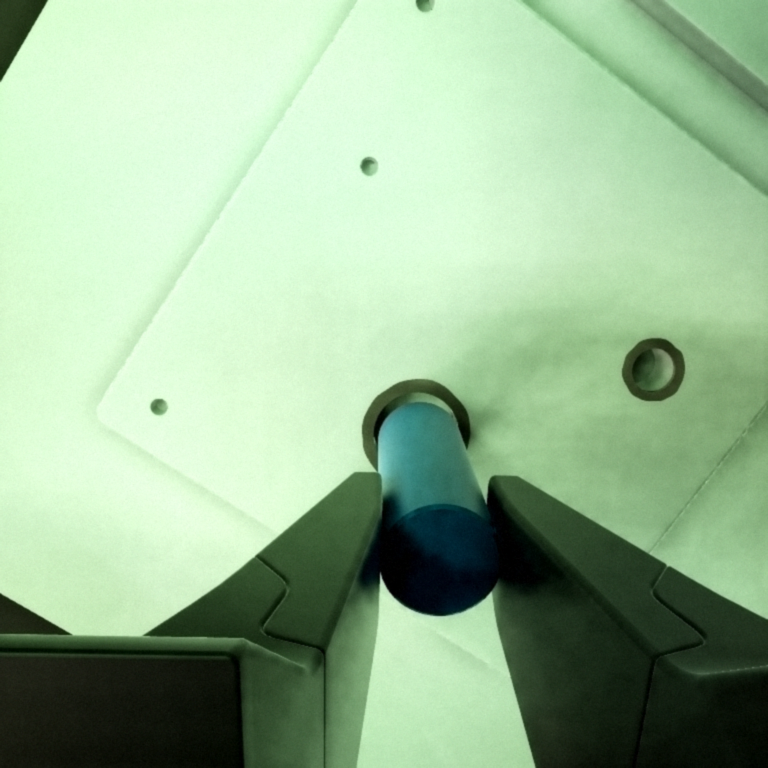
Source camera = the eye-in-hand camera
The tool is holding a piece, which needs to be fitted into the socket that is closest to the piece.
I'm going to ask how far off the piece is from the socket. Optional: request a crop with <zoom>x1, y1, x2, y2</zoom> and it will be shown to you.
<zoom>250, 310, 510, 570</zoom>
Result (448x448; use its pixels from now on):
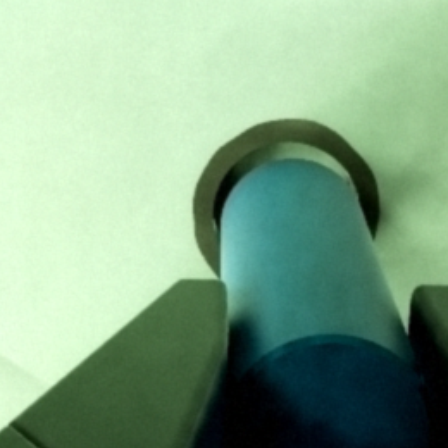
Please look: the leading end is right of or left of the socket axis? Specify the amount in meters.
right, 0.0002 m
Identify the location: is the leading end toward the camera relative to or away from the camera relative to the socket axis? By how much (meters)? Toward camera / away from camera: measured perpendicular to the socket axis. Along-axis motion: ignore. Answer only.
away, 0.0002 m
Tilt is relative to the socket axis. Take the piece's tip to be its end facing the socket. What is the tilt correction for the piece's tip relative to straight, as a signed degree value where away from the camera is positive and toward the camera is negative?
+2°
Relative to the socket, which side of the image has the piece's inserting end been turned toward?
Right
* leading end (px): [291, 225]
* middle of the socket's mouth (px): [286, 214]
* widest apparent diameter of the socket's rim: 147 px
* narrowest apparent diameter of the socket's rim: 142 px
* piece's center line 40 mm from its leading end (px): [319, 378]
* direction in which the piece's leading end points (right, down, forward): [-0.01, -0.24, 0.97]
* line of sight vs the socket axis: 16°
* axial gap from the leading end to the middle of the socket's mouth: 0.0042 m
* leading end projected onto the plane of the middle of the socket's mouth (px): [288, 215]
